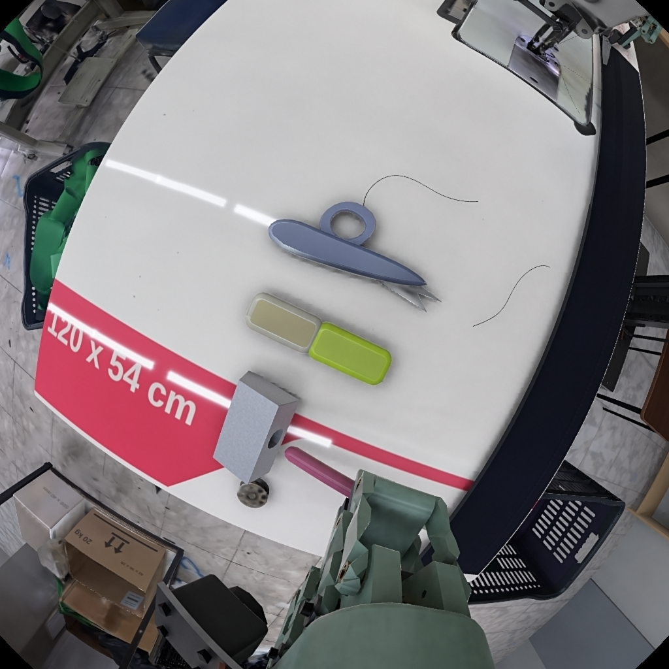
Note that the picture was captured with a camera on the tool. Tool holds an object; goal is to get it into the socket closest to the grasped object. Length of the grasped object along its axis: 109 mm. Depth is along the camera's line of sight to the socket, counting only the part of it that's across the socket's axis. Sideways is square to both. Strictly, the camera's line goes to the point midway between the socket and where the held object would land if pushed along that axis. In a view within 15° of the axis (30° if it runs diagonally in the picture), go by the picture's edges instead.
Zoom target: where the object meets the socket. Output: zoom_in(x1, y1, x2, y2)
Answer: zoom_in(230, 380, 330, 480)
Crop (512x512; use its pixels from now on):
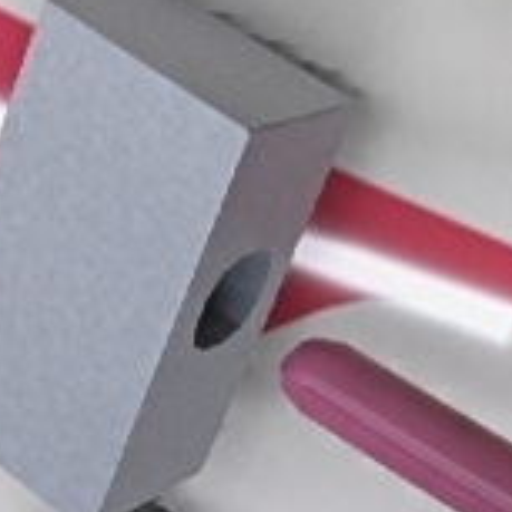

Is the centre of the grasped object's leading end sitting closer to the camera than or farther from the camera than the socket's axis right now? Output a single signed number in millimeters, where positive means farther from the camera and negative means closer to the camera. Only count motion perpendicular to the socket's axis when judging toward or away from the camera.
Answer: -8

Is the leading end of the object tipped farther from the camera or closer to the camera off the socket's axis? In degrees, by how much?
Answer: 7.1 degrees farther

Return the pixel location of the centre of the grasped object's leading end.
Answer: (291, 355)

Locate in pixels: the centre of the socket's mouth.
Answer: (232, 300)

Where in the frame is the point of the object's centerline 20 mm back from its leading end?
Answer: (420, 437)

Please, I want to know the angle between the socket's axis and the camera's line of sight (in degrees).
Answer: 69.0

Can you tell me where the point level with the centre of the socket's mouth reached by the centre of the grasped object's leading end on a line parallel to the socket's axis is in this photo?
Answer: (207, 299)

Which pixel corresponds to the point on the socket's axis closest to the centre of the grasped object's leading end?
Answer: (314, 354)

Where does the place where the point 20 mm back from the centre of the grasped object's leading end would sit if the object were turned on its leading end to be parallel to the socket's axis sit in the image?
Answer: (424, 440)
